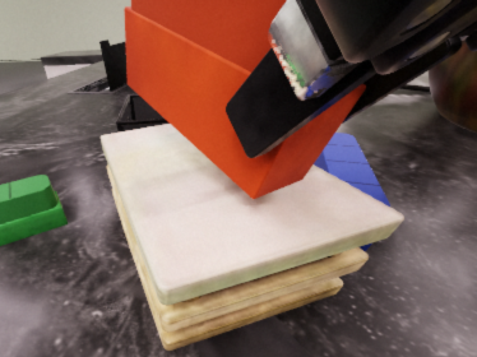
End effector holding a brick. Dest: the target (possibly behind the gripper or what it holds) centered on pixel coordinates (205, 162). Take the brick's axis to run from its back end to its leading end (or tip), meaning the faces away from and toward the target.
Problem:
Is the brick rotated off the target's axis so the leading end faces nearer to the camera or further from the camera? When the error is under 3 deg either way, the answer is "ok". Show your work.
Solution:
If it were straight, the brick would be seen about 72° from end-on
It's seen about 64° from end-on
Its back end leans 72 - 64 = 8° nearer to the camera, so its leading end points further from the camera
=> further
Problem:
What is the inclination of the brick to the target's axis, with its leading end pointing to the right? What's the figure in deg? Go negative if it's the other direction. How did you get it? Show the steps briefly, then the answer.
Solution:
Leading end at (197, 122)
30 mm back along its center line: (210, 57)
If it were straight, that would be at (201, 55)
The difference has a component of 8.6 px to the right
At about 2.16 px/mm, that's 8.6 / 2.16 = 4.0 mm
Its back end leans asin(4.0 / 30) = 8° that way, so its leading end points to the left
=> -8
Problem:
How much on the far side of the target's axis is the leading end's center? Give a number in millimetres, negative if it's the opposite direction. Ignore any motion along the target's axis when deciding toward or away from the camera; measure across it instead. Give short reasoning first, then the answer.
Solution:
Leading end at (197, 122), target at (205, 162)
Gap along the axis ≈ 21.7 mm
Pushed straight on, it lands at (195, 159)
Its miss has a component of 3.5 px further from the camera
Scale that way ≈ 0.73 px/mm
Offset = 3.5 / 0.73 = 4.8 mm
=> 4.8
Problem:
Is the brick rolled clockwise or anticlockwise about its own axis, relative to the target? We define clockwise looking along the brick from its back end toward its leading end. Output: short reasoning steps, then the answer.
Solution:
Across its leading end, its midline runs from (174, 128) to (218, 117)
Matched to the target, that would run from (172, 125) to (221, 119)
So it's rolled about 11° anticlockwise
=> anticlockwise
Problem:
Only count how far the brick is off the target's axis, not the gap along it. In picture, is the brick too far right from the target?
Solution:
No
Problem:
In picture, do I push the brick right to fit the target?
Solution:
Yes
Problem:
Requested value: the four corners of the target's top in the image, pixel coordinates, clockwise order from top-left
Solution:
(99, 135), (222, 113), (411, 217), (159, 292)
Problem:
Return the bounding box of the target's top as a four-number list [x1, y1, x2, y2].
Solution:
[99, 113, 411, 292]
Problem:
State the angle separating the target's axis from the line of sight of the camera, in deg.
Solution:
64 deg
